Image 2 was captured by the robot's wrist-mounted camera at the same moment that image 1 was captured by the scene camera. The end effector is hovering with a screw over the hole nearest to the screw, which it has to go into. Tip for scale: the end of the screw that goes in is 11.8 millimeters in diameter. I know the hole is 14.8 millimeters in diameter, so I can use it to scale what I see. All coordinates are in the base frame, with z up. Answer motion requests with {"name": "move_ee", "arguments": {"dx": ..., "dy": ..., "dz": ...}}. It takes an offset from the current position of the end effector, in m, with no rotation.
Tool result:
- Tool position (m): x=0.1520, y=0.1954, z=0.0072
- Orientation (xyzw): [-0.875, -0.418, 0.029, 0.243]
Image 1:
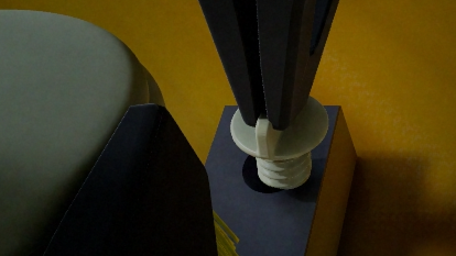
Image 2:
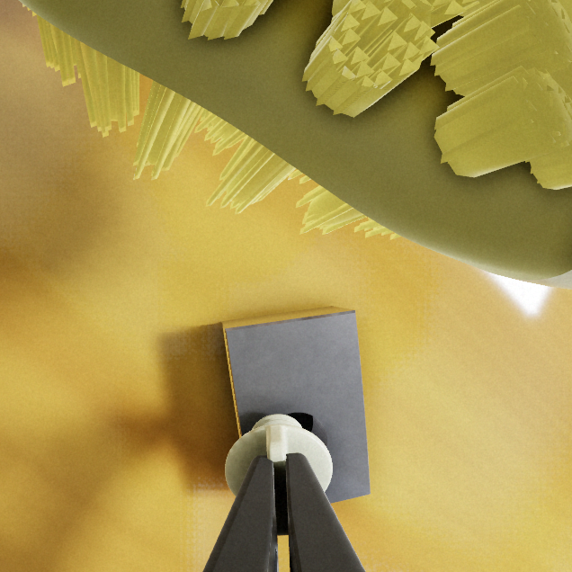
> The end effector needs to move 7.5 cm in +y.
{"name": "move_ee", "arguments": {"dx": 0.0000, "dy": 0.0750, "dz": 0.0000}}
